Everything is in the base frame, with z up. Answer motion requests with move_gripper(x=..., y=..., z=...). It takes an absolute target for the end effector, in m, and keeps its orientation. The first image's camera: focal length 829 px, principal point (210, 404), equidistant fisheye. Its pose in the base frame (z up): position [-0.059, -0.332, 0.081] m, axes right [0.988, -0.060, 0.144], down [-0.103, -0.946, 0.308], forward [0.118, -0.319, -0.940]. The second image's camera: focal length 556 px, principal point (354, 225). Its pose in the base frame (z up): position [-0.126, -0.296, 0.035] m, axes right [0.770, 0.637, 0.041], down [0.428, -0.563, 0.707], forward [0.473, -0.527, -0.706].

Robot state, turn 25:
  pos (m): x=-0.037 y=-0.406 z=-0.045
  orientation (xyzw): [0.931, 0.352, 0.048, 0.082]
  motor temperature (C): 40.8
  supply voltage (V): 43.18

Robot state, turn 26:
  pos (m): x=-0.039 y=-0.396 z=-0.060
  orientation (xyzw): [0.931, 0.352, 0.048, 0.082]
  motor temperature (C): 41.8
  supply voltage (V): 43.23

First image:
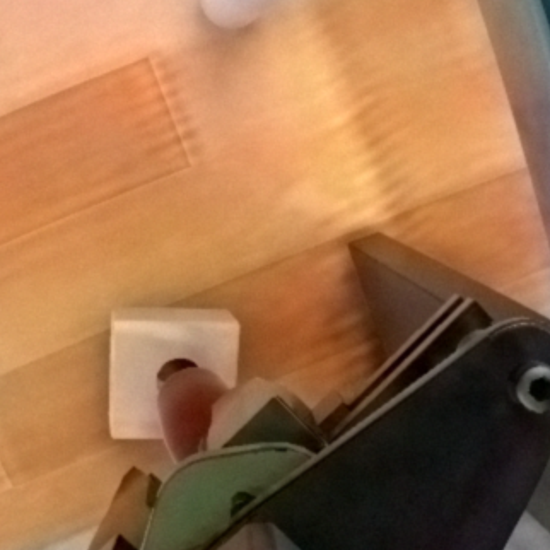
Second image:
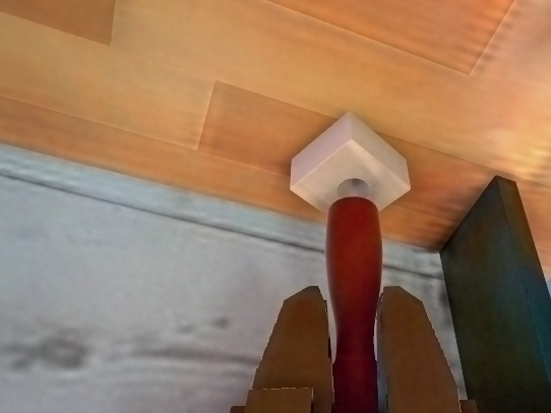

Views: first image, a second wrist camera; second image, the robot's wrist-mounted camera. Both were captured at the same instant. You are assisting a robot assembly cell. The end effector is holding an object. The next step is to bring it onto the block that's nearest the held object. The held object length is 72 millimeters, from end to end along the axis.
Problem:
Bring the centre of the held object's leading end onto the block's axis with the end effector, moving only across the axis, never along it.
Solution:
move_gripper(x=-0.042, y=-0.393, z=-0.060)
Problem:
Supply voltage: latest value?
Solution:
43.23 V
